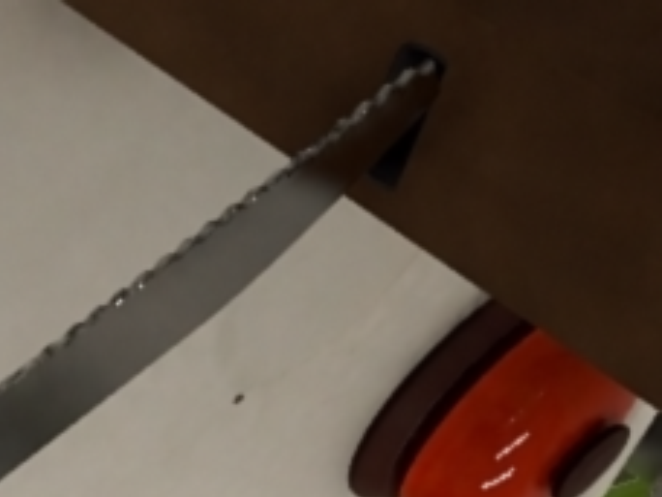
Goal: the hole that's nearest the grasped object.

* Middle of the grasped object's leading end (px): (436, 86)
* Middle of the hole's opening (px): (397, 118)
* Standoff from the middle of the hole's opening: 4.2 mm
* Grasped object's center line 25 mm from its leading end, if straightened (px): (238, 235)
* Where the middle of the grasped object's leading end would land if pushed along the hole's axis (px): (470, 61)

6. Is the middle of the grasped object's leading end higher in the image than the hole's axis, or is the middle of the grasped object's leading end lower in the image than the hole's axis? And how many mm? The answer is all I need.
0.2 mm higher

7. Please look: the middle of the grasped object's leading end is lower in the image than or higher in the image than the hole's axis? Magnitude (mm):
0.2 mm higher

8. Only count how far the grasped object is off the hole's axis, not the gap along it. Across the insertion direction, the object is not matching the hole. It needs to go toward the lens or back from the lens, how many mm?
Back from the lens, 11.9 mm.

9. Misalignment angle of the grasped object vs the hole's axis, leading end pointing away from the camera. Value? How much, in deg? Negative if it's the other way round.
4

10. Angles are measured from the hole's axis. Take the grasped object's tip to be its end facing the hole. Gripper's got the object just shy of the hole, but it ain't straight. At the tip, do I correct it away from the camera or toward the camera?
Toward
